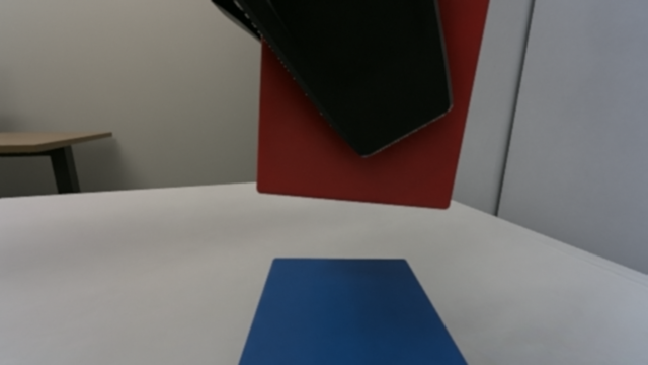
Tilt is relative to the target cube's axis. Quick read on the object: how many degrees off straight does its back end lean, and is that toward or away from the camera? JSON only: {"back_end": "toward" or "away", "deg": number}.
{"back_end": "away", "deg": 2}
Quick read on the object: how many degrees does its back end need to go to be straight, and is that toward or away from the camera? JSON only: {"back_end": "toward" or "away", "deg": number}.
{"back_end": "toward", "deg": 2}
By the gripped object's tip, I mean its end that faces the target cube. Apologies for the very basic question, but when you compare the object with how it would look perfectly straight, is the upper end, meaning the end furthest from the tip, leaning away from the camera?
Yes
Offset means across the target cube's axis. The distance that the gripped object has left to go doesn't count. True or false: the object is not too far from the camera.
False
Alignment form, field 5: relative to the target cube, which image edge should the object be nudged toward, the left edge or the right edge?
Right edge
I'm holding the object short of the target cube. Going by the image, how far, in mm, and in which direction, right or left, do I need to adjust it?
1.2 mm, right
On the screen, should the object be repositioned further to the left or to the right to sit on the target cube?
It should be repositioned further to the right.
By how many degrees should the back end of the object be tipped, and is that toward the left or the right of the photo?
4°, toward the left.
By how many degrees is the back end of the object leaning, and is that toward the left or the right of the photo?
4°, toward the right.
